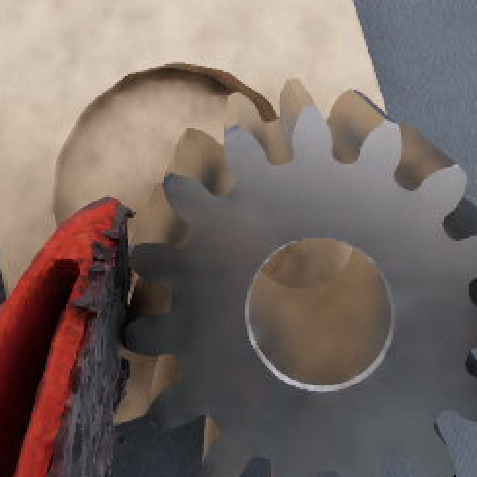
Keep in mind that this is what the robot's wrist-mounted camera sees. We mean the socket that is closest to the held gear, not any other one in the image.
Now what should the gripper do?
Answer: Tilt the held gear's rear end 14 deg right and 10 deg toward the top of the picture, pivoting on its leading end. Shift the held gear 12 mm left and 3 mm toward the top of the picture. Then guide it straight in.
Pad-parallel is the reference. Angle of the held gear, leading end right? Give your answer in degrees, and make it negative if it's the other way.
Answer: 0
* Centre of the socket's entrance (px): (181, 191)
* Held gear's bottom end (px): (300, 232)
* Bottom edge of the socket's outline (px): (179, 333)
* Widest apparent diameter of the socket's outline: 270 px
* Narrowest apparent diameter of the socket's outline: 248 px
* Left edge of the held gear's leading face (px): (148, 224)
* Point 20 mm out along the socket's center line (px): (204, 205)
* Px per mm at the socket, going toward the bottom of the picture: 6.2
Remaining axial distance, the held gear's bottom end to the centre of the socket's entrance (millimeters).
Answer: Unclear from nearly end-on: probably 16 to 30 mm. A look from the side would settle it.
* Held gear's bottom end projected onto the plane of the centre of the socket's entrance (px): (251, 209)
